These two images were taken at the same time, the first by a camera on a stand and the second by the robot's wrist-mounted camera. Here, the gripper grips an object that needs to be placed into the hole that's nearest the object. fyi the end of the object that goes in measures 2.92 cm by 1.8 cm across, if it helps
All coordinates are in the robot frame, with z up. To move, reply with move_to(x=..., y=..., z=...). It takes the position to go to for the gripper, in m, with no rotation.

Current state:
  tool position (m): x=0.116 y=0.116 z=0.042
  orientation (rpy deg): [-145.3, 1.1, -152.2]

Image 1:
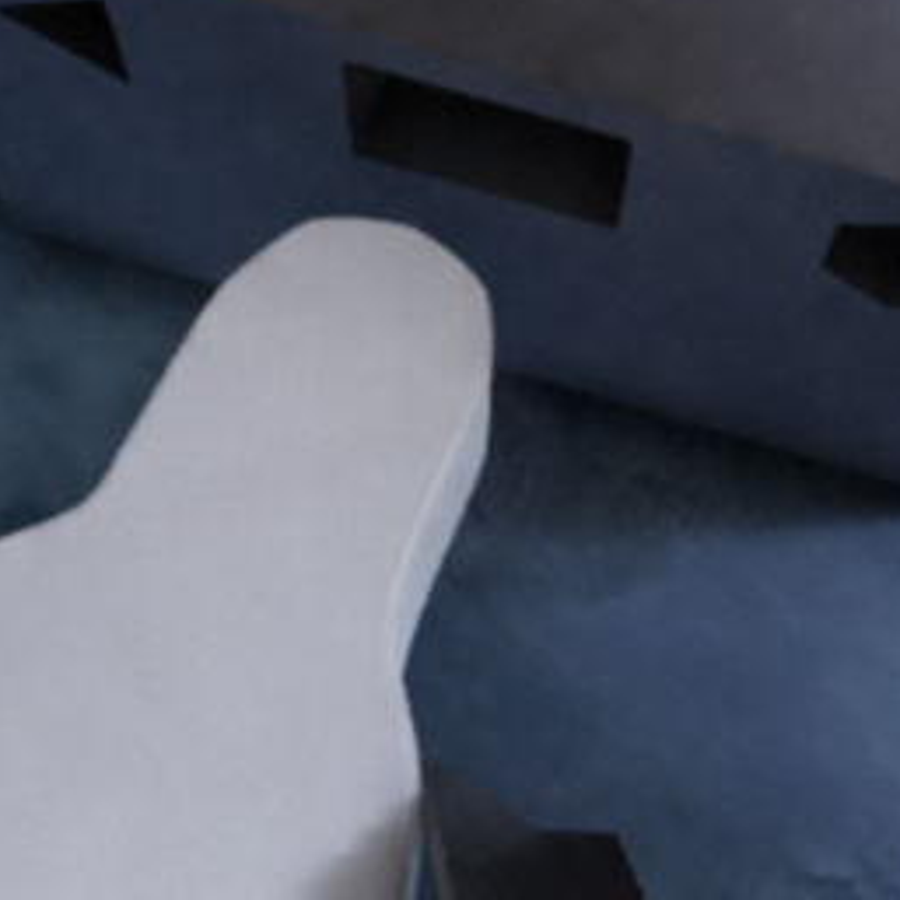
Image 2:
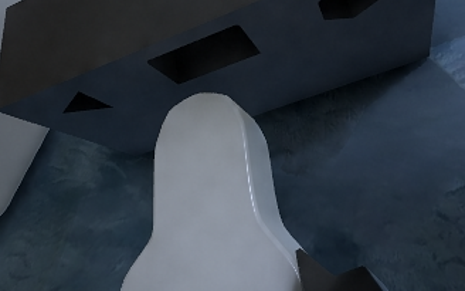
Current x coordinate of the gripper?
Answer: 0.116 m
